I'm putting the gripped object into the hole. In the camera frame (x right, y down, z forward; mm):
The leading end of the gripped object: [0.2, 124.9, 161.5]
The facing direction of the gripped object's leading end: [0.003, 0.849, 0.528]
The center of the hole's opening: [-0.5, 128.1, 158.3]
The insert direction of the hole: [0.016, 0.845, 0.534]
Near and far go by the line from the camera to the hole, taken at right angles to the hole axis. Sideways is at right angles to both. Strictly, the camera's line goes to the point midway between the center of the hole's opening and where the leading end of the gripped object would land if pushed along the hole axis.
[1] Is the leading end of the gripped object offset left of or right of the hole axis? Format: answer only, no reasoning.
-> Right
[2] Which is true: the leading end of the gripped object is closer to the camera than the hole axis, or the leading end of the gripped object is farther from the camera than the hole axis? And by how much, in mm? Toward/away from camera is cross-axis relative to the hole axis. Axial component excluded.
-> 4 mm farther
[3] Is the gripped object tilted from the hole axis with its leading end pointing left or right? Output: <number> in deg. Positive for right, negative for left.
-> -1
